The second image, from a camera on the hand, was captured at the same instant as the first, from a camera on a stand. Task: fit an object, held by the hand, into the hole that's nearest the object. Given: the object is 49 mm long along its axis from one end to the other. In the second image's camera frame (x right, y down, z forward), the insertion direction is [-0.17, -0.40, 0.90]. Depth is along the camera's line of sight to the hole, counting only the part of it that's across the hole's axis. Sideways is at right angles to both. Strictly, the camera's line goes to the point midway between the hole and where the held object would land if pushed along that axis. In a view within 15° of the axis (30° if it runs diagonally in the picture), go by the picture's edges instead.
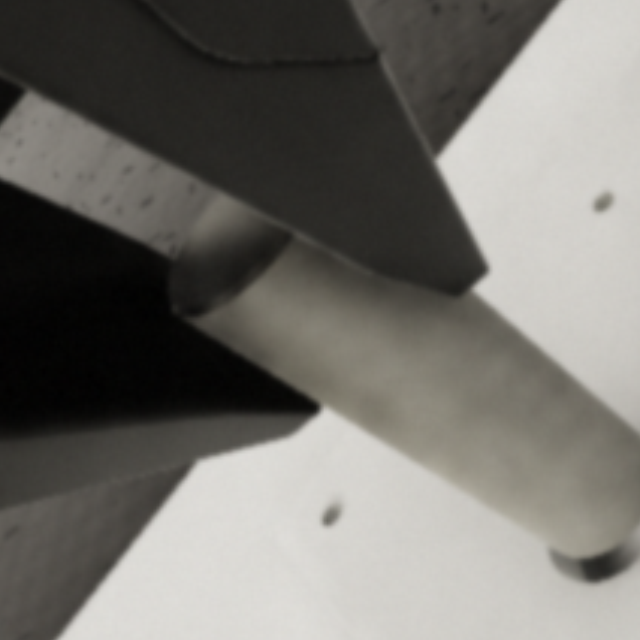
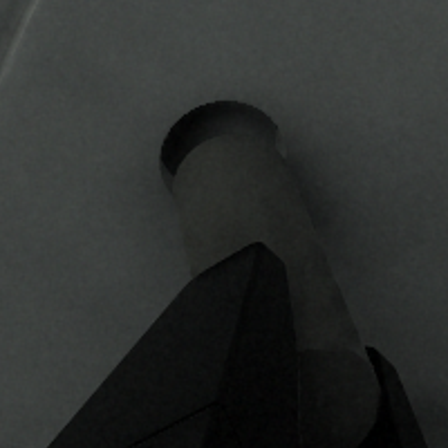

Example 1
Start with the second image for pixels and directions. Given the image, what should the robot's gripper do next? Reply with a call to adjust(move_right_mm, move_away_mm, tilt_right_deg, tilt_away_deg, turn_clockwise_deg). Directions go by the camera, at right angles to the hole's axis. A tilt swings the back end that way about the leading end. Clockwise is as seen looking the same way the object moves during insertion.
adjust(-0.1, -2.2, -1, 0, 0)

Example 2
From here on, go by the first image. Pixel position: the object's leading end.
x=601, y=493

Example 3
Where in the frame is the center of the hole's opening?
x=604, y=511

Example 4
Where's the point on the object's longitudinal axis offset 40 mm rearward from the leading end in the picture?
x=330, y=294

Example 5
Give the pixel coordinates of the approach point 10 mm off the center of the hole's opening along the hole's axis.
x=553, y=476

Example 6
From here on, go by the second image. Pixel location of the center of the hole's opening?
x=223, y=159

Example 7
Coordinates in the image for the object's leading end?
x=231, y=185

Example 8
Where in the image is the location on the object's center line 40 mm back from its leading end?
x=287, y=359

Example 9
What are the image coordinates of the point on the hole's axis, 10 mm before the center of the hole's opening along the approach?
x=233, y=193

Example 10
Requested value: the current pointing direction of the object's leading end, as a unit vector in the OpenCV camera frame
[-0.19, -0.39, 0.90]

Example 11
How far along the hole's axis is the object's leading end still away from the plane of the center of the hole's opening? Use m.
0.0039 m

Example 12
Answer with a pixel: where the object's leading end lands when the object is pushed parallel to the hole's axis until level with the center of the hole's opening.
x=227, y=172

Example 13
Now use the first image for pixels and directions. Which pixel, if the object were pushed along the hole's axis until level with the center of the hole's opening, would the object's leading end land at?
x=620, y=506

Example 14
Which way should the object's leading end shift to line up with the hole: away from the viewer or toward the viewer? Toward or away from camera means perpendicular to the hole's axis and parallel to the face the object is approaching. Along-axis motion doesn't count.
Away

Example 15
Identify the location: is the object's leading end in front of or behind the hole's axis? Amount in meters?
In front, 0.0016 m
